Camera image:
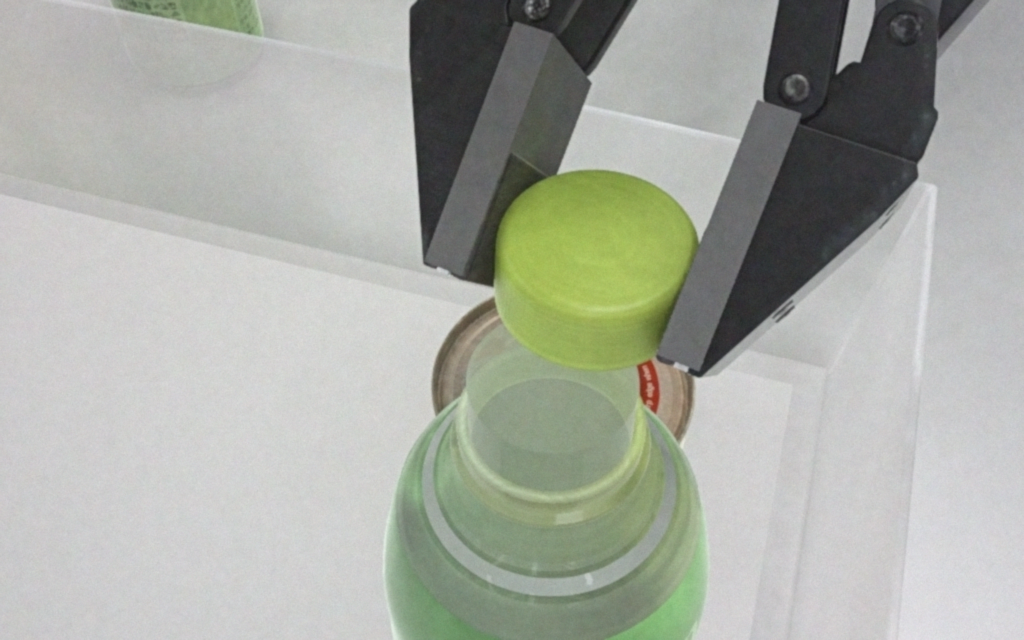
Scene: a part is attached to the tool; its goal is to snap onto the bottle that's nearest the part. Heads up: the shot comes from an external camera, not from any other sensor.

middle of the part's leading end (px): [592, 291]
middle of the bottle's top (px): [552, 378]
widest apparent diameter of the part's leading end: 198 px
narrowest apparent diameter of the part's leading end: 151 px
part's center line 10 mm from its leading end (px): [597, 246]
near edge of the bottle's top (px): [546, 453]
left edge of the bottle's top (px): [465, 372]
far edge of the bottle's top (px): [557, 310]
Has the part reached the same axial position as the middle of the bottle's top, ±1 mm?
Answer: no
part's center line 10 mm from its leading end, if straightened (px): [596, 246]
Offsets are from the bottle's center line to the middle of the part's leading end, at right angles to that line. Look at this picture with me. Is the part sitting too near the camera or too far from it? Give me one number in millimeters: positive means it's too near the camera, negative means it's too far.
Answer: -13.5 mm
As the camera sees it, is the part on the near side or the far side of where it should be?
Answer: the far side
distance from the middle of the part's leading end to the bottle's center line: 14.5 mm
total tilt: 1 deg
